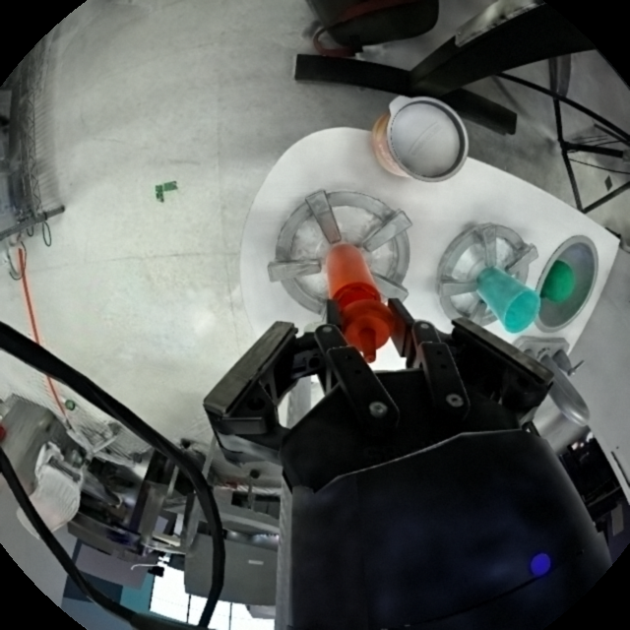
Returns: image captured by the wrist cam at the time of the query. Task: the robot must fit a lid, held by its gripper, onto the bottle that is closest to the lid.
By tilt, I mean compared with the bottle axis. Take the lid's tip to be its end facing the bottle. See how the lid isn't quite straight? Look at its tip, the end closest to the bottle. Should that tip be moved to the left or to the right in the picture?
Left

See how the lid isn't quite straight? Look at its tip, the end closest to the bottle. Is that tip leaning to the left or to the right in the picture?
Right

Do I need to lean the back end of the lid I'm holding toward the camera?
Yes.

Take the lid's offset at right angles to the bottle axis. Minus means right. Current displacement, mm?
-2.2 mm

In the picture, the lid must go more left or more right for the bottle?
More left
